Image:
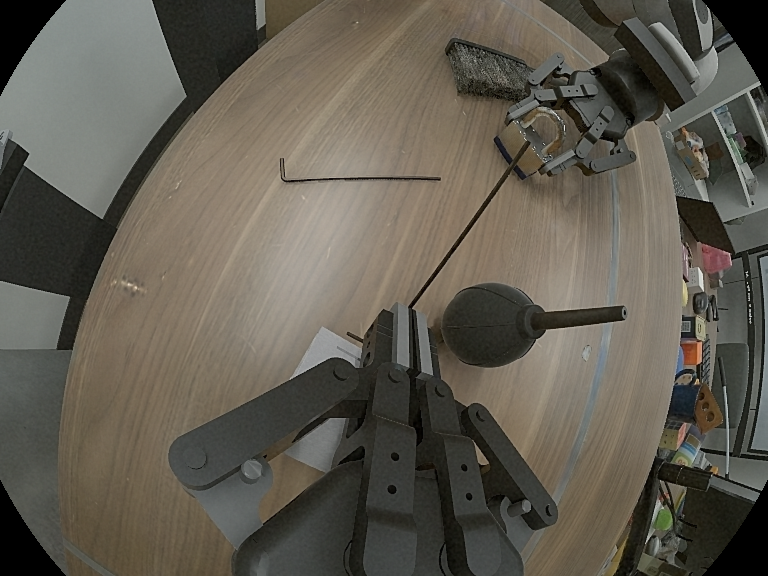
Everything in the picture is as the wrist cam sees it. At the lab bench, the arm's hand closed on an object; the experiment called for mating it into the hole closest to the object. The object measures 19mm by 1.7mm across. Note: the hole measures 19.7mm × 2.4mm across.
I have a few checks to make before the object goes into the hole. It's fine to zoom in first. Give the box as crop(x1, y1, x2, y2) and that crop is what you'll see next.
crop(300, 220, 470, 390)
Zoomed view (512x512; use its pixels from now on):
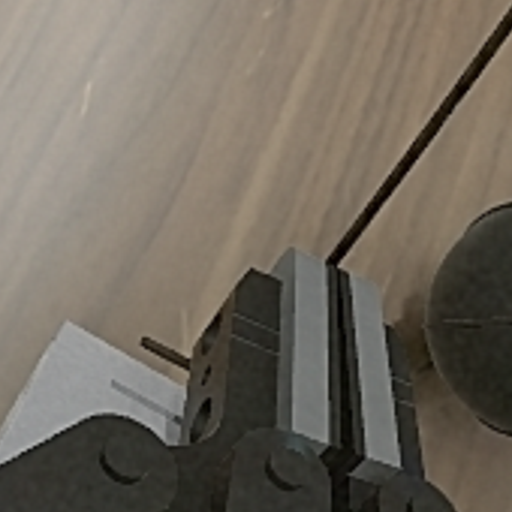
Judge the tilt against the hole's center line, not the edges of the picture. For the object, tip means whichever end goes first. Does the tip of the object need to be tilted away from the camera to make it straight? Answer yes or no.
no
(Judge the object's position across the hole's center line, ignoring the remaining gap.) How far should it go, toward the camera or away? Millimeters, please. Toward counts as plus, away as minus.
+2.4 mm
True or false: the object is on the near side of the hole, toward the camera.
False
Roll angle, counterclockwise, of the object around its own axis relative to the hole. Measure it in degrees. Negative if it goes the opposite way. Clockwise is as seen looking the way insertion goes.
2.5
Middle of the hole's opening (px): [161, 410]
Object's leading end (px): [186, 370]
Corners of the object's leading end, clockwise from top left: [138, 343], [236, 389], [234, 396], [136, 349]
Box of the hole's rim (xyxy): [109, 378, 211, 441]
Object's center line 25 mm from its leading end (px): [256, 270]
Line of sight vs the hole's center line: 57.8 deg
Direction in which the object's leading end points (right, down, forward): [-0.47, 0.71, 0.52]
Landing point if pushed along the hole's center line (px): [163, 403]
